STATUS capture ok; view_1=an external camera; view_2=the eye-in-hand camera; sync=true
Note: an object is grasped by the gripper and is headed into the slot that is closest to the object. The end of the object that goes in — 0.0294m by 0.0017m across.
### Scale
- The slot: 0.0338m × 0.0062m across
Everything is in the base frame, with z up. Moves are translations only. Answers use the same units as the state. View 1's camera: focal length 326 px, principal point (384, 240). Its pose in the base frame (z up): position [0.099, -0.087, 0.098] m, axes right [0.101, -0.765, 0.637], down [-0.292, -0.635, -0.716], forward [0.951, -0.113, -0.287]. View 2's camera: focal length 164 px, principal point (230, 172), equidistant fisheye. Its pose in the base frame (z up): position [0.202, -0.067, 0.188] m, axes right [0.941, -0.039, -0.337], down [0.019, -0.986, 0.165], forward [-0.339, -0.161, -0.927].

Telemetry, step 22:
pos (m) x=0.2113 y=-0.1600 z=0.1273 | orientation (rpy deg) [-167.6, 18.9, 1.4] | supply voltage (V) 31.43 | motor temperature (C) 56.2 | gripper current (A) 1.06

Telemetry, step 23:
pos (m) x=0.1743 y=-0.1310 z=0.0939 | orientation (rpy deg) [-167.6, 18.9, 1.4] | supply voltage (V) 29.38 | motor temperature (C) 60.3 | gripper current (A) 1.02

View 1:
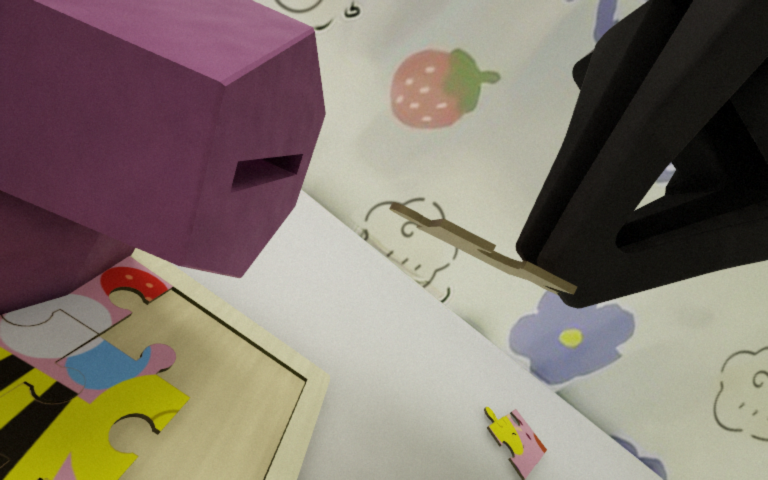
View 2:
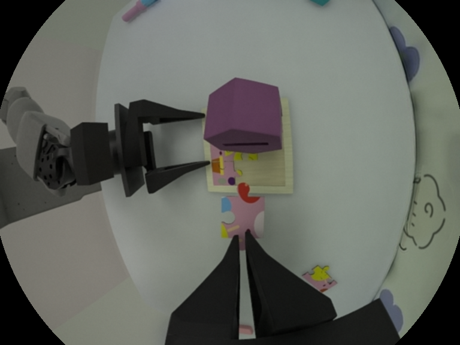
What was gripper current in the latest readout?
1.02 A

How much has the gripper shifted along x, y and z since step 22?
x=-0.0370 y=0.0290 z=-0.0334

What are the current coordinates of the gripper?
x=0.1743 y=-0.1310 z=0.0939
